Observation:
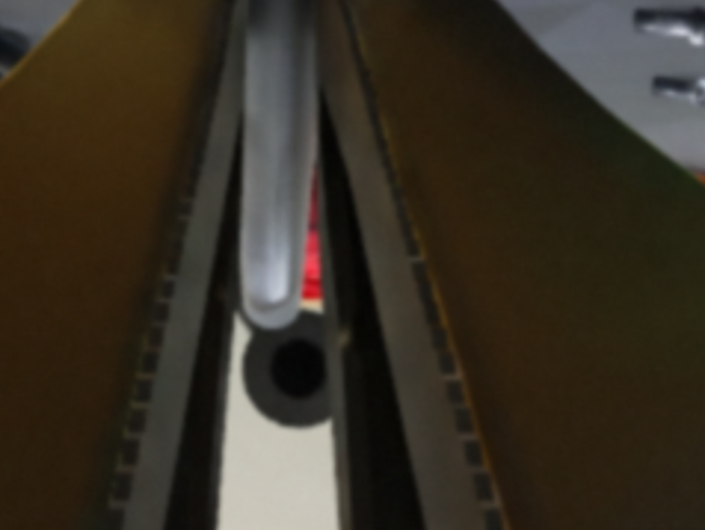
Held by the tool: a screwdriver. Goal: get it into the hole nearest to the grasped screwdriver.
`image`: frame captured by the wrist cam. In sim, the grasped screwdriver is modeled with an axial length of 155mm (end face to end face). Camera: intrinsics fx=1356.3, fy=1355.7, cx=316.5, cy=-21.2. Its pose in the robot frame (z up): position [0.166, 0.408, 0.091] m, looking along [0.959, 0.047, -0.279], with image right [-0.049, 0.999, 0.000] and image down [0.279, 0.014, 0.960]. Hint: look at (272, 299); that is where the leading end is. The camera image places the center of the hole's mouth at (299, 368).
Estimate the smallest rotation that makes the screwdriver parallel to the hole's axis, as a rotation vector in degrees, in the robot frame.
[0, 13, -1]
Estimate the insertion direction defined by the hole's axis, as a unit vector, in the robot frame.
[1.00, 0.00, 0.00]
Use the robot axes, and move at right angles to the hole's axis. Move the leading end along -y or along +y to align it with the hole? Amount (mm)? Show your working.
Move right ≈ 4.1 mm, along [0.00, 1.00, 0.00]
Move down in the image ≈ 7.9 mm, along [0.00, 0.00, 1.00]
y: 4.1 × 1.0 + 7.9 × 0.0 = 4.1 mm
So: +y, 4.1 mm
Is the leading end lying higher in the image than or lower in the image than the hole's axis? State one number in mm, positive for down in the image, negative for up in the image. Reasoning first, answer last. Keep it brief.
Leading end at (272, 299), hole at (299, 368)
Gap along the axis ≈ 21.4 mm
Pushed straight in, it lands at (269, 307)
Its miss has a component of 60.4 px up in the image
Scale that way ≈ 7.66 px/mm
Offset = 60.4 / 7.66 = 7.9 mm
So: -7.9
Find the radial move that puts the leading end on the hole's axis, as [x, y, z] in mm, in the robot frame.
[0.0, 4.1, 7.9]
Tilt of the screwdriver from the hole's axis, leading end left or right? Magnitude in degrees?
Right, 1 degree
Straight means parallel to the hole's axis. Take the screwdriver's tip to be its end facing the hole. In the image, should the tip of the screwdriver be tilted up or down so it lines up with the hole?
up
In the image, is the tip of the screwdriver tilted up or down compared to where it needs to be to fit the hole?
down
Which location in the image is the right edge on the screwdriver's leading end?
(302, 299)
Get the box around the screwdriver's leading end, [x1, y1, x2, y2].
[242, 270, 301, 329]
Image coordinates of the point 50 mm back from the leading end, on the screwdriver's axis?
(274, 143)
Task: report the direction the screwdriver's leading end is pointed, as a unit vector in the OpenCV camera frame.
[-0.03, 0.48, 0.87]
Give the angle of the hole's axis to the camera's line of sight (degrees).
2 degrees
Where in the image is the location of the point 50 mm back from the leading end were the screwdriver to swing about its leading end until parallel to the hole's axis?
(282, 269)
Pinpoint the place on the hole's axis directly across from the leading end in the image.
(306, 367)
